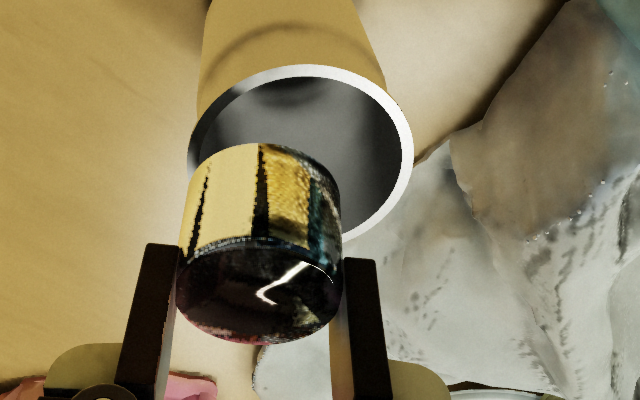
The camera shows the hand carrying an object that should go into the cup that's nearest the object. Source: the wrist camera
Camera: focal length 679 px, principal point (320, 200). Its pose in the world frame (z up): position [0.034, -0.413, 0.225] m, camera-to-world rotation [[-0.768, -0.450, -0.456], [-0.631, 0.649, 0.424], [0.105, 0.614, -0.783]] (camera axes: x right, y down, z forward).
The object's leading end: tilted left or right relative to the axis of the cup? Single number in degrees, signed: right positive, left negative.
6

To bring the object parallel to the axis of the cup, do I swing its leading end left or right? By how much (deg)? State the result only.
6° left

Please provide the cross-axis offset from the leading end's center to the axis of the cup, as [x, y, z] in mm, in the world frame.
[-6.0, -8.5, 0.0]

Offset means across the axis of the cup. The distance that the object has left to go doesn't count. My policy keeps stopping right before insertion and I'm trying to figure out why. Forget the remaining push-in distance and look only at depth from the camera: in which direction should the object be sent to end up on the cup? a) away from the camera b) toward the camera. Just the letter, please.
b

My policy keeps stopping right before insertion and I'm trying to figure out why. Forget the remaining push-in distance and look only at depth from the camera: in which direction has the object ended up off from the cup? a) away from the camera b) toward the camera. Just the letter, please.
a

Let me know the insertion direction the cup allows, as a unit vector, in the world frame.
[0.00, 0.00, -1.00]

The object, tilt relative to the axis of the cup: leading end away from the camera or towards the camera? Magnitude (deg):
8° towards

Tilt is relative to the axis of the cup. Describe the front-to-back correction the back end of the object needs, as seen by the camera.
Leaning toward the camera

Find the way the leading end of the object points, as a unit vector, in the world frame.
[0.02, -0.17, -0.99]
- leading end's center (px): (264, 199)
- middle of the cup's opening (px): (301, 166)
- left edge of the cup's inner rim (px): (199, 177)
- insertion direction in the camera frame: [-0.10, -0.61, 0.78]
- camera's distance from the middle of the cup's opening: 17.3 cm
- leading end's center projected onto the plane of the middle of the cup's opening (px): (262, 178)
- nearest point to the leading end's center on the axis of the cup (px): (304, 187)
